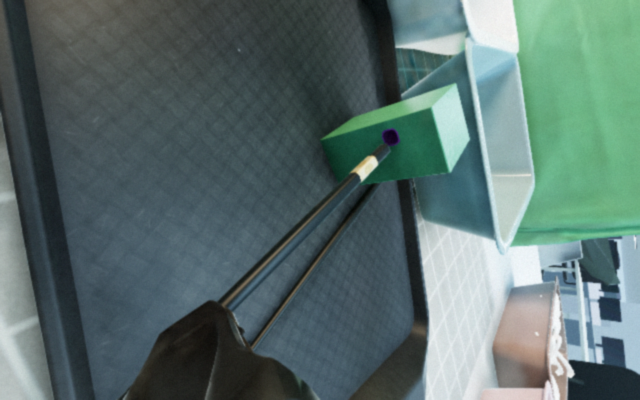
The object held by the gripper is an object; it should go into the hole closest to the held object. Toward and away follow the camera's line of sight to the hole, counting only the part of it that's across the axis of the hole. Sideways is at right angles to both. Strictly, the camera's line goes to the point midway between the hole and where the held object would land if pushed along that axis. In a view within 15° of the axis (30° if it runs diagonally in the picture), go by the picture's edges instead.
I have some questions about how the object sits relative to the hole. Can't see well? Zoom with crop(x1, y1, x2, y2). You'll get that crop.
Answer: crop(320, 100, 420, 200)
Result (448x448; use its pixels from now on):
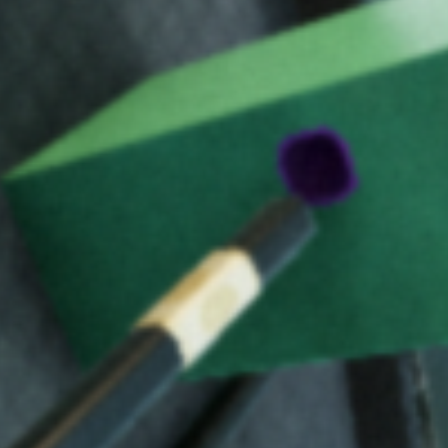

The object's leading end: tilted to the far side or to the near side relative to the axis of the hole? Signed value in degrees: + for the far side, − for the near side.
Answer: -5

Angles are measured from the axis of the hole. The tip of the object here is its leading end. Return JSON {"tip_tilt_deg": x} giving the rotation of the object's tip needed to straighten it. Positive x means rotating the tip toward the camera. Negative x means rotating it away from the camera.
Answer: {"tip_tilt_deg": -5}

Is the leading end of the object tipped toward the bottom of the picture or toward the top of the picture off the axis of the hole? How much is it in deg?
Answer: up, 1°

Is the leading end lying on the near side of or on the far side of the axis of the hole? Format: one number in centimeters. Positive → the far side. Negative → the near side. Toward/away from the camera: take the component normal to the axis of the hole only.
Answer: -0.1
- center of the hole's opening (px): (315, 168)
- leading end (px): (291, 217)
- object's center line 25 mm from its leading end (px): (204, 302)
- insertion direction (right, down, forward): [0.56, -0.51, 0.66]
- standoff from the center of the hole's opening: 1.4 cm
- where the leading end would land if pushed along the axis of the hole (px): (330, 179)
